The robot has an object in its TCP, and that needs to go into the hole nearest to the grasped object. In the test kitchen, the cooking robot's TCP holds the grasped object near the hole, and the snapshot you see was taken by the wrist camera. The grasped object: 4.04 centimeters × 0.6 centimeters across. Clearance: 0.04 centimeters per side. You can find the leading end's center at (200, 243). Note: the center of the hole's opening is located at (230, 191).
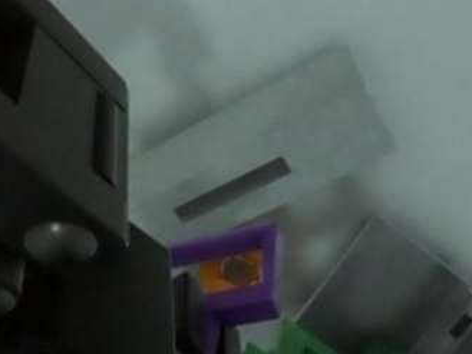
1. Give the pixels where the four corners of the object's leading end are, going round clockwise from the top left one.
(124, 251), (275, 217), (281, 233), (132, 265)

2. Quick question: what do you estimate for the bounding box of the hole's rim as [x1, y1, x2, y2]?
[172, 155, 292, 224]

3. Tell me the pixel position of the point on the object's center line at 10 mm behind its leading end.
(193, 270)

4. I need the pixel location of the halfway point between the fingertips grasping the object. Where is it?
(178, 313)

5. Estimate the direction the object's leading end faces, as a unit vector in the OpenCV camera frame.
[0.20, -0.56, 0.80]

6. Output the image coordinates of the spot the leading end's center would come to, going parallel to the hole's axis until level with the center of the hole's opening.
(216, 154)

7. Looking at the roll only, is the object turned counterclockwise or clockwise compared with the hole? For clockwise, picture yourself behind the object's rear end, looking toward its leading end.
Clockwise

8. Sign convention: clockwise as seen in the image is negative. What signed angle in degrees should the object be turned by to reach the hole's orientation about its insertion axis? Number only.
11.7

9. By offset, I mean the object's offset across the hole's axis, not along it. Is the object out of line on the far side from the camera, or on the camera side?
On the camera side, 12.7 mm.

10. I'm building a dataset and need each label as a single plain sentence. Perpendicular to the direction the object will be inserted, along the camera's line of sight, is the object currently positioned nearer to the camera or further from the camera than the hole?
It is positioned nearer to the camera.

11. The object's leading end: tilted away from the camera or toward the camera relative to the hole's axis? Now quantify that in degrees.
Toward, 1.5°

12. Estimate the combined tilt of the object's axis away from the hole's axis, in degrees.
1.8°
